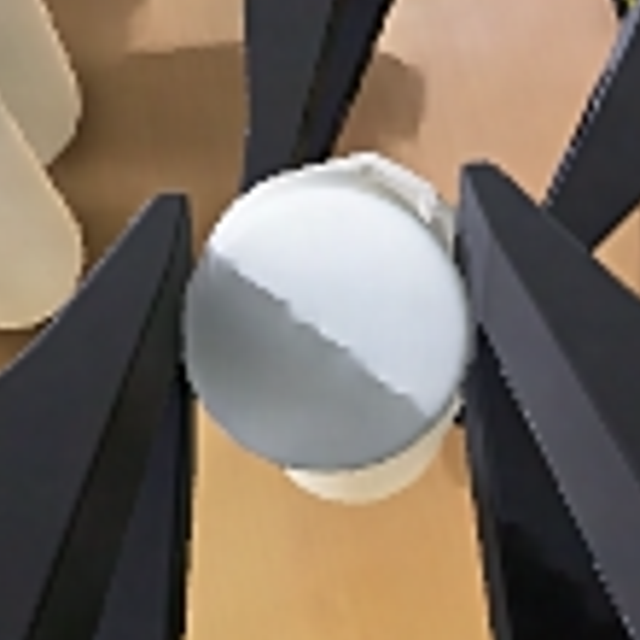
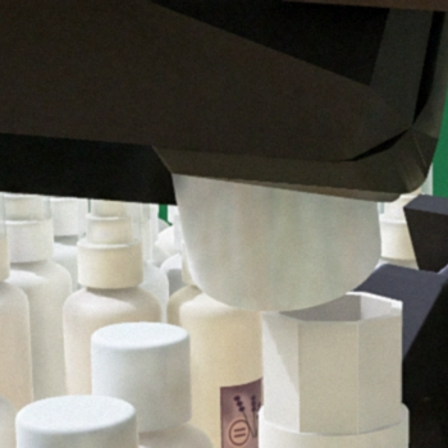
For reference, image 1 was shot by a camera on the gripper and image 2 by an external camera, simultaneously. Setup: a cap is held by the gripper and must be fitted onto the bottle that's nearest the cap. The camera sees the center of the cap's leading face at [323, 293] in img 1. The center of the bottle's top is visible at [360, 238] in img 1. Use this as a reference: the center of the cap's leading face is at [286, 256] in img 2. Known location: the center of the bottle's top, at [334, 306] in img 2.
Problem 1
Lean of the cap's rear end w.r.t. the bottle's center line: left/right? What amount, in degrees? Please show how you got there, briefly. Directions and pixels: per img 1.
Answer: Lower end at [323, 293]
20 mm back along its center line: [326, 330]
If it were straight, that would be at [321, 236]
The difference has a component of 5.5 px right
At about 11.71 px/mm, that's 5.5 / 11.71 = 0.5 mm
Its rear end leans asin(0.5 / 20) = 1° that way, so its lower end points left
=> Right, 1 deg

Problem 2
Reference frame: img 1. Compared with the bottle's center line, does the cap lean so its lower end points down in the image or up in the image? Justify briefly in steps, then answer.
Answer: Lower end at [323, 293]
20 mm back along its center line: [326, 330]
If it were straight, that would be at [321, 236]
The difference has a component of 88.6 px down in the image
At about 11.36 px/mm, that's 88.6 / 11.36 = 7.8 mm
Its rear end leans asin(7.8 / 20) = 23° that way, so its lower end points up in the image
=> Up

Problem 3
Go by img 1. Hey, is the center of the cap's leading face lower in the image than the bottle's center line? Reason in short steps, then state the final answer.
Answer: Lower end at [323, 293], bottle at [360, 238]
Gap along the axis ≈ 8.2 mm
Pushed straight on, it lands at [324, 312]
Its miss has a component of 73.8 px down in the image
Scale that way ≈ 9.04 px/mm
Offset = 73.8 / 9.04 = 8.2 mm
=> Yes
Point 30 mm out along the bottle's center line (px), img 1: [366, 140]
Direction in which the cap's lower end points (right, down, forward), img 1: [-0.03, 0.07, 1.00]
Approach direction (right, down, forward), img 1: [-0.01, 0.45, 0.89]
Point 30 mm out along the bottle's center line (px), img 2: [335, 84]
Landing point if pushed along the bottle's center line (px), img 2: [286, 317]

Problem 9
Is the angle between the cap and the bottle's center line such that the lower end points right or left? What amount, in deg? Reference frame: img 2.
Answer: Right, 6 deg
